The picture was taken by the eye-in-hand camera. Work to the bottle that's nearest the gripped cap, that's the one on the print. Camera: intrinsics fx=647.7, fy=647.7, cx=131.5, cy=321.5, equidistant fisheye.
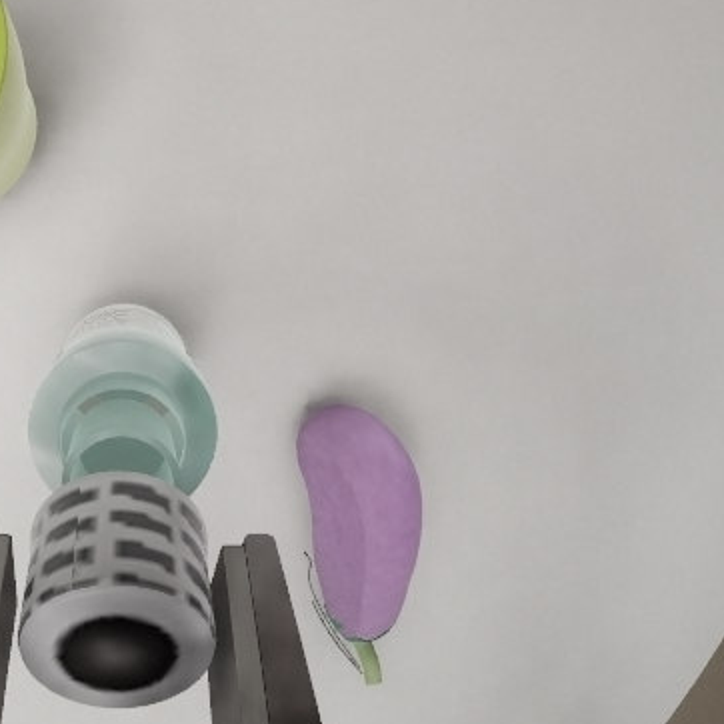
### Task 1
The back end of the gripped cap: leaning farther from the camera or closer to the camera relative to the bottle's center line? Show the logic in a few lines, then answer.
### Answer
If it were straight, the gripped cap would be seen about 26° from end-on
It's seen about 39° from end-on
Its back end leans 39 - 26 = 13° farther from the camera, so its leading end points closer to the camera
Answer: Farther

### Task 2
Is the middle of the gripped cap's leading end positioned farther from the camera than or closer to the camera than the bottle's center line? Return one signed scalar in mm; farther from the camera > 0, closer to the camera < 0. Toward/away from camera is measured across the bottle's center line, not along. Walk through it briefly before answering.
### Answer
Leading end at (118, 543), bottle at (121, 485)
Gap along the axis ≈ 9.5 mm
Pushed straight on, it lands at (119, 519)
Its miss has a component of 33.7 px farther from the camera
Scale that way ≈ 5.47 px/mm
Offset = 33.7 / 5.47 = 6.2 mm
Answer: 6.2

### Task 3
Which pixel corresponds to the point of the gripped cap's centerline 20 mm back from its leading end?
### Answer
(116, 638)

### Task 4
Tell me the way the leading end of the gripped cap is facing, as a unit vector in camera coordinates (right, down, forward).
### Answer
[0.00, -0.34, 0.94]

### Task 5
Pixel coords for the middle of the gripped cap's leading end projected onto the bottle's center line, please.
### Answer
(121, 507)
